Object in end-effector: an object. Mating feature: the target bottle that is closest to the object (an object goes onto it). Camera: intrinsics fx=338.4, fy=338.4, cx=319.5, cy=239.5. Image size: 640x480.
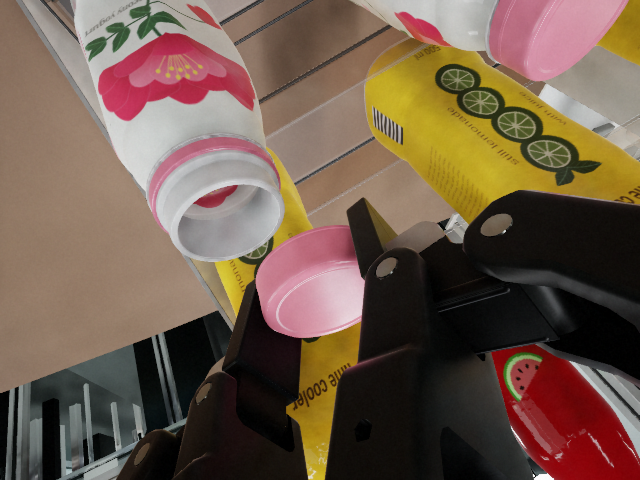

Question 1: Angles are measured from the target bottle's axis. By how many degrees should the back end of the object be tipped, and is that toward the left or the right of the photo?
9°, toward the right.
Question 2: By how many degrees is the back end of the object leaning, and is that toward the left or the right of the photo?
9°, toward the left.
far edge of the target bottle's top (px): [250, 253]
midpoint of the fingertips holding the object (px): [322, 259]
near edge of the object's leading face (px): [306, 230]
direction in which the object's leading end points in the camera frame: [-0.28, -0.71, 0.65]
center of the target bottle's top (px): [232, 225]
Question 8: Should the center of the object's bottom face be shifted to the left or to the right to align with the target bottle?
left
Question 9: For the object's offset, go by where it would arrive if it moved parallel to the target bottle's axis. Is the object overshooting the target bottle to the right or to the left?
right
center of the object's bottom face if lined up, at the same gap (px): [254, 276]
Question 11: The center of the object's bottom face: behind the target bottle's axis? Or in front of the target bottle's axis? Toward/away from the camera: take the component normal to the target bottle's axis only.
behind
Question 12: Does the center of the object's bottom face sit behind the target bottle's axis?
yes
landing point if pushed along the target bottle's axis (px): [295, 227]
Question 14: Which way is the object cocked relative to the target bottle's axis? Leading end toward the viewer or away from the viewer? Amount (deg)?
7° away
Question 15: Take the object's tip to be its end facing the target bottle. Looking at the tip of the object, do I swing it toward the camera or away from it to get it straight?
Toward
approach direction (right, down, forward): [-0.44, -0.72, 0.53]
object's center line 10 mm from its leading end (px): [329, 297]
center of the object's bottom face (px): [320, 271]
